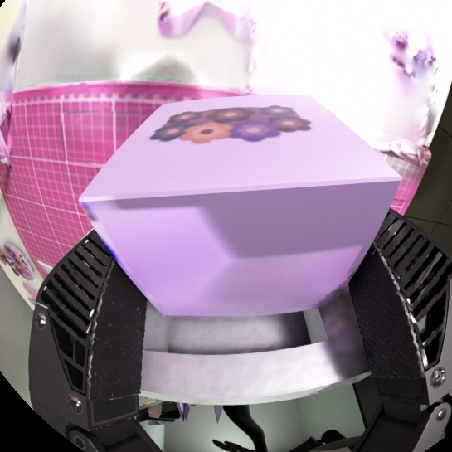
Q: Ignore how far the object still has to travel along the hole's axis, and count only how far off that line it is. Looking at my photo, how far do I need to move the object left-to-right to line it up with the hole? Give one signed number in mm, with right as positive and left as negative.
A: -10.0 mm
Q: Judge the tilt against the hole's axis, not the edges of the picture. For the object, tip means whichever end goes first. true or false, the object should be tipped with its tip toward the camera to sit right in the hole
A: true
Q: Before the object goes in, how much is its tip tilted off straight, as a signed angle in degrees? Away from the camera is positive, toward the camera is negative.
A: +8.7°
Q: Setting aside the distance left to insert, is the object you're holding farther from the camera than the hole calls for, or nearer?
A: Farther
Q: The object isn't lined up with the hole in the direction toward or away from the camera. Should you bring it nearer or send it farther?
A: Nearer
